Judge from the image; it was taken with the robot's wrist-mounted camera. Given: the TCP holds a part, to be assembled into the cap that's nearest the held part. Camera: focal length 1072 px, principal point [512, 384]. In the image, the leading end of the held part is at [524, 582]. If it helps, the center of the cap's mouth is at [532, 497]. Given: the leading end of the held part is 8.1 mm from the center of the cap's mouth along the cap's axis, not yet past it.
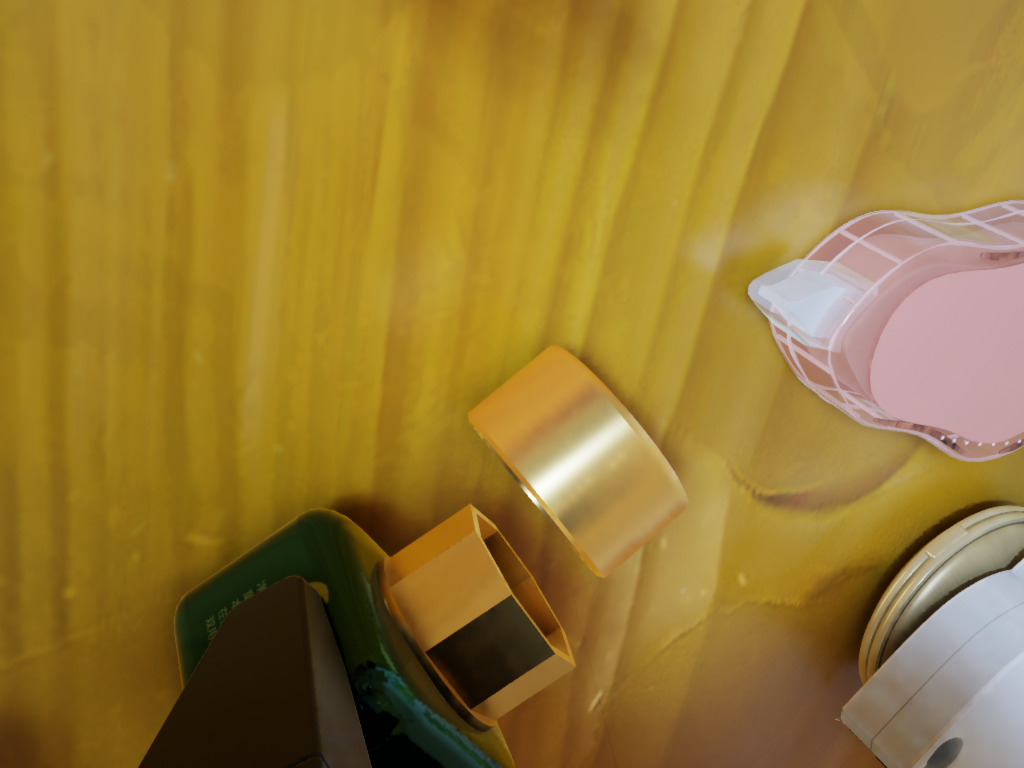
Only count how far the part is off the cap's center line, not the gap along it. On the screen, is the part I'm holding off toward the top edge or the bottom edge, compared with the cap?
bottom
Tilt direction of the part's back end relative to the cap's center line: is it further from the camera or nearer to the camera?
Further
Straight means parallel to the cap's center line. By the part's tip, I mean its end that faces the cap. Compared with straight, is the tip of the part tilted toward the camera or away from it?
The tip is tilted 4.7° toward the camera.
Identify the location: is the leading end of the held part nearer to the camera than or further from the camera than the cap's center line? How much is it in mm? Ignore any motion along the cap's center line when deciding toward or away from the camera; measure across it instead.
Unclear from this view: probably between 12.0 mm nearer and 6.0 mm further. I'd look again from closer, or from another side.
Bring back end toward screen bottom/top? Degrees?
Toward screen bottom, 5.4°
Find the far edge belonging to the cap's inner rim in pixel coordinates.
[532, 500]
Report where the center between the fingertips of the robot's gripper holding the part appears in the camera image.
[352, 669]
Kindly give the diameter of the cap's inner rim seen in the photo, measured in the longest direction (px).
188 px
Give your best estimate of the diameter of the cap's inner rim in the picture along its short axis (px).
5 px
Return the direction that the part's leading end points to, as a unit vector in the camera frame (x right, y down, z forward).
[0.82, -0.57, -0.02]
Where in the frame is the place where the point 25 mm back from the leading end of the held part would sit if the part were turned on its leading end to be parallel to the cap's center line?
[378, 705]
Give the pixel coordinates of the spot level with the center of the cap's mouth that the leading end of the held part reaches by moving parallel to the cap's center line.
[571, 543]
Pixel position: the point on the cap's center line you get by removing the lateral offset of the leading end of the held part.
[488, 534]
